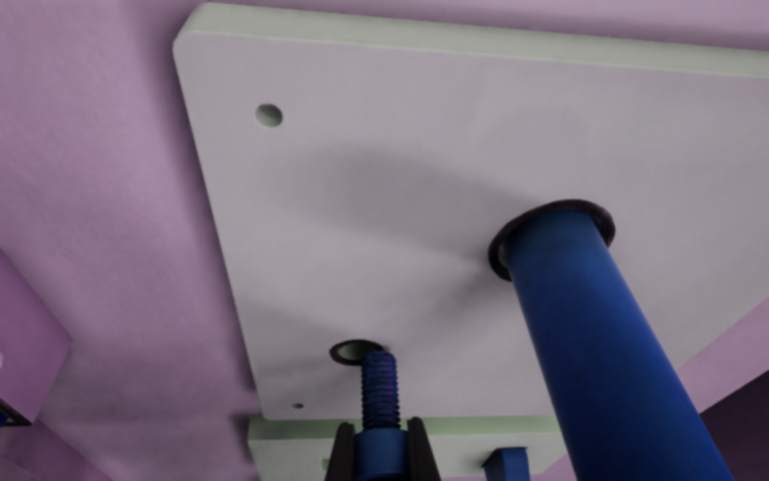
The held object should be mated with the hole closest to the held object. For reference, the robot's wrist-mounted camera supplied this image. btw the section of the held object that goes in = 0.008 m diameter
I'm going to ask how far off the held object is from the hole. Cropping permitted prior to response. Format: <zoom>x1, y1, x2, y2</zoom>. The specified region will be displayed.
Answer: <zoom>260, 261, 480, 481</zoom>
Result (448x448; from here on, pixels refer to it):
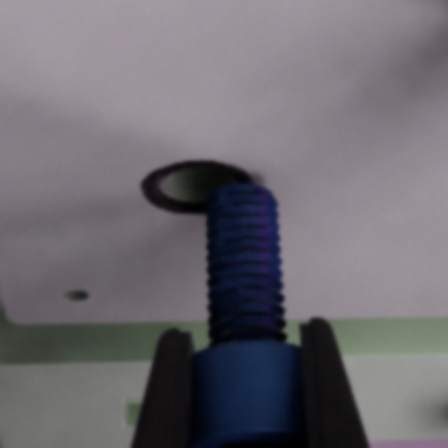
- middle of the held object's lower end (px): (241, 199)
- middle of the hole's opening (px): (198, 188)
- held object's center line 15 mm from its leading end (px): (247, 338)
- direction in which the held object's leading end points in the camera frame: [-0.05, -0.77, 0.64]
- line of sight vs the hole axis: 61°
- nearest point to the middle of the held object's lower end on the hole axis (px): (198, 203)
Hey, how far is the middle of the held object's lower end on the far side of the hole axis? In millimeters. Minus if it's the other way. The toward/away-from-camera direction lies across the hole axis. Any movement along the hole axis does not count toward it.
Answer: -0.5
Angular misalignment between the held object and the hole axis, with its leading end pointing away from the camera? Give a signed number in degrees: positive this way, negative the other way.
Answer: -3
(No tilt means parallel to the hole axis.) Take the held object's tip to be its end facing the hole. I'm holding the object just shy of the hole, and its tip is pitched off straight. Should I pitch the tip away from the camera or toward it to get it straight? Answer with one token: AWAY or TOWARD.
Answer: AWAY
